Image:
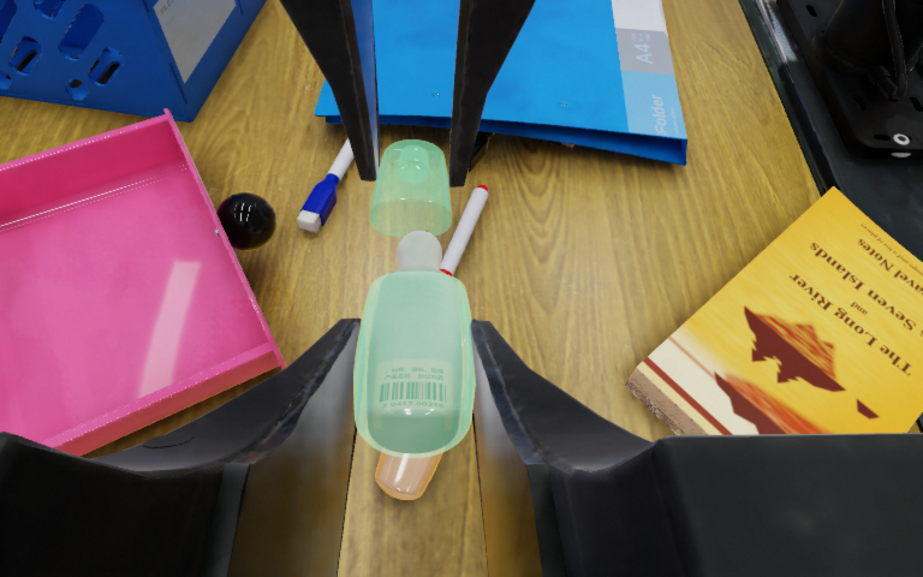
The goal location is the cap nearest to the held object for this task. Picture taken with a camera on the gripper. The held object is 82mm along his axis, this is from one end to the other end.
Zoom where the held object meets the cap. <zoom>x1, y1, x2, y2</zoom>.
<zoom>320, 130, 510, 320</zoom>
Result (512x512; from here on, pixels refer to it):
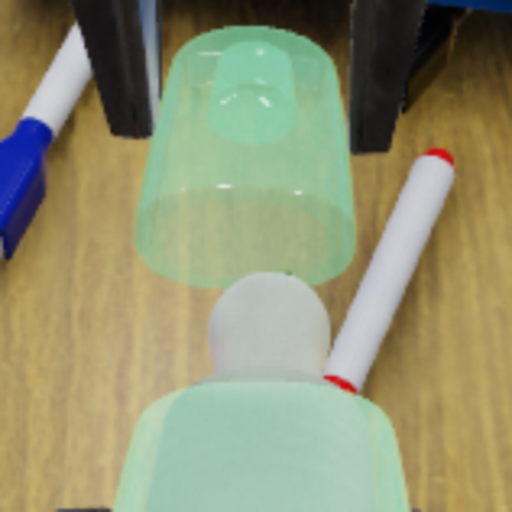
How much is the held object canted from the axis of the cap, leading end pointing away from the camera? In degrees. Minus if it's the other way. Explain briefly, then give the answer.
If it were straight, the held object would be seen about 39° from end-on
It's seen about 29° from end-on
Its tail end leans 39 - 29 = 10° closer to the camera, so its leading end points farther from the camera
Final answer: 10
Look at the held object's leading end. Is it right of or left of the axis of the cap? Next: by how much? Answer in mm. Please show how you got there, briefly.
Leading end at [272, 273], cap at [245, 241]
Gap along the axis ≈ 1.9 mm
Pushed straight in, it lands at [272, 263]
Its miss has a component of 28.3 px right
Scale that way ≈ 8.87 px/mm
Offset = 28.3 / 8.87 = 3.2 mm
Final answer: Right, 3.2 mm
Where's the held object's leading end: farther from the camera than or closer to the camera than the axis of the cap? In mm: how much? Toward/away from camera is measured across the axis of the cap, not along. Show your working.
Leading end at [272, 273], cap at [245, 241]
Gap along the axis ≈ 1.9 mm
Pushed straight in, it lands at [272, 263]
Its miss has a component of 20.5 px farther from the camera
Scale that way ≈ 6.93 px/mm
Offset = 20.5 / 6.93 = 3.0 mm
Final answer: Farther, 3.0 mm
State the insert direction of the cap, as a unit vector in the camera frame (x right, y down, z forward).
[-0.02, -0.71, 0.71]
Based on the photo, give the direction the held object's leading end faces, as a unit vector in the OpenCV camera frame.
[-0.04, -0.57, 0.82]
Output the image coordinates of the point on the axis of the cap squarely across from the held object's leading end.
[244, 251]
